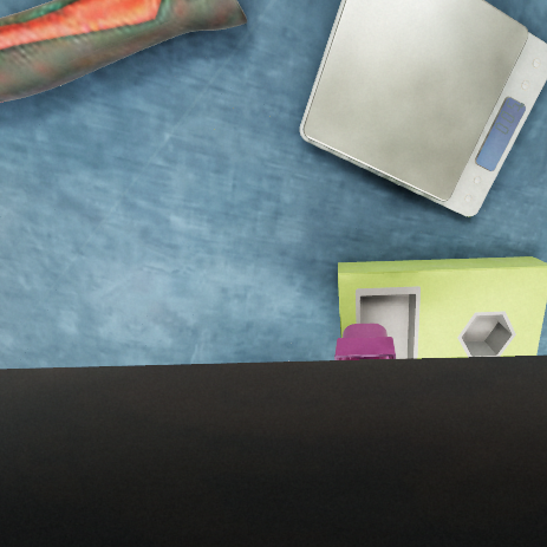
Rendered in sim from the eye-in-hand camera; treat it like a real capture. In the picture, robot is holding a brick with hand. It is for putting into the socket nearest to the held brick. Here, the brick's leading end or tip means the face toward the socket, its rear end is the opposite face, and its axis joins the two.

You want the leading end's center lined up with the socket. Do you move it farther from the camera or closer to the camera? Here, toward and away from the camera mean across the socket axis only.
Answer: closer
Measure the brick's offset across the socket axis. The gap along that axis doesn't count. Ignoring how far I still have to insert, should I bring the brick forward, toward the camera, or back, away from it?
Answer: I should bring it forward.
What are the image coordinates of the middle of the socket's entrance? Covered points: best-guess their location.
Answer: [387, 341]
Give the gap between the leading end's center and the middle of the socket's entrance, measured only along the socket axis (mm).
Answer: 18
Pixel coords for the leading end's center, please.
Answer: [365, 363]
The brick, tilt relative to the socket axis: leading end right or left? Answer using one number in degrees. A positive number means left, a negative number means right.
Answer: -4.1
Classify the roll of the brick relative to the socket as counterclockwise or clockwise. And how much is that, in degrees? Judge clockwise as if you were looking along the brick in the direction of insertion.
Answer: 0.4 deg counterclockwise
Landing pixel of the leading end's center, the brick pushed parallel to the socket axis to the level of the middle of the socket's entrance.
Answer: [363, 350]
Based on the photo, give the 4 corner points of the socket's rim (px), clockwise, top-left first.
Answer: [359, 296], [416, 293], [412, 381], [361, 384]
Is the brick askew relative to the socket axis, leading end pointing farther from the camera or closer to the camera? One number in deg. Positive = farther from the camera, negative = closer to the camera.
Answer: -1.9
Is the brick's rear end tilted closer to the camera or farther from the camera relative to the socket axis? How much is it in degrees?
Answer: 1.9 deg farther
